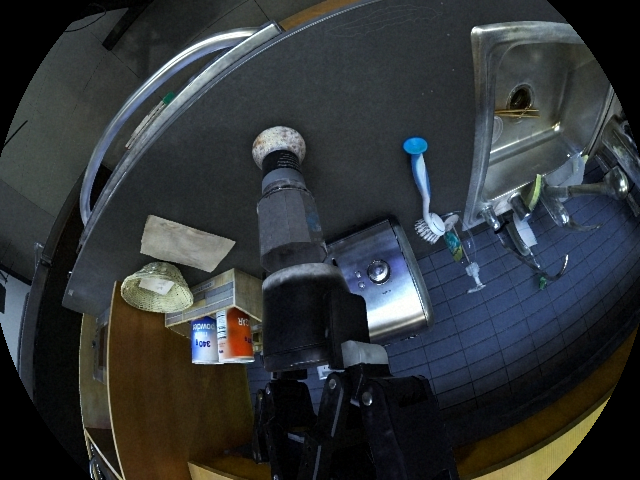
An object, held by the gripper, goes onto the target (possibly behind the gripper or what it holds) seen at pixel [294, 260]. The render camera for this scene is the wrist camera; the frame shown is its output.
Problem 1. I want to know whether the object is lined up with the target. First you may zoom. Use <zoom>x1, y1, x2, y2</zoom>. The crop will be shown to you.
<zoom>200, 180, 440, 420</zoom>
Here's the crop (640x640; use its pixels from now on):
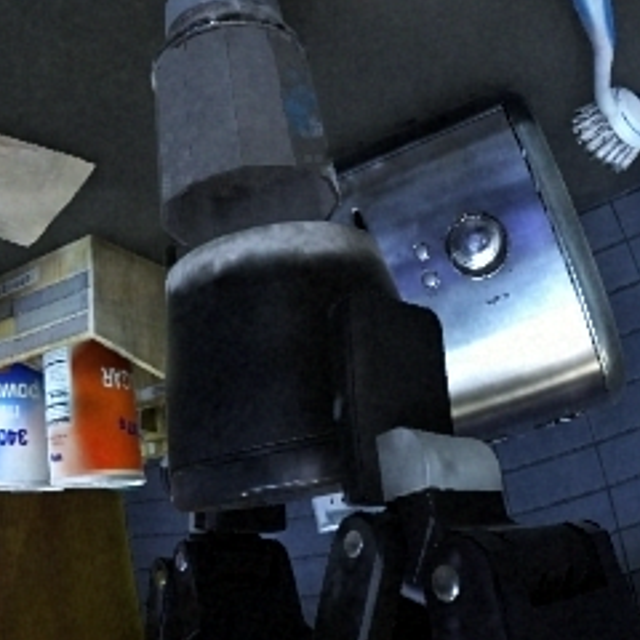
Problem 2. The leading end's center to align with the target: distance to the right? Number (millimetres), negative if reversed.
-3.3
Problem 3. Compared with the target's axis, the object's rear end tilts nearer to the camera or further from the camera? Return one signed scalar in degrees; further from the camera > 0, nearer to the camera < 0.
0
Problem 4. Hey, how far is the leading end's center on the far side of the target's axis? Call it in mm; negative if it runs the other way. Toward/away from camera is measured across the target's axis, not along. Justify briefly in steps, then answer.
Leading end at (273, 270), target at (251, 214)
Gap along the axis ≈ 23.1 mm
Pushed straight on, it lands at (259, 186)
Its miss has a component of 26.5 px nearer to the camera
Scale that way ≈ 1.86 px/mm
Offset = 26.5 / 1.86 = 14.2 mm
Answer: -14.2
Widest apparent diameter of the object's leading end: 216 px
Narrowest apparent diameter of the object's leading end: 84 px
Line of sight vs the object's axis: 68°
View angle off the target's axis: 62°
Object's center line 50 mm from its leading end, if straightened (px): (313, 486)
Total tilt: 1°
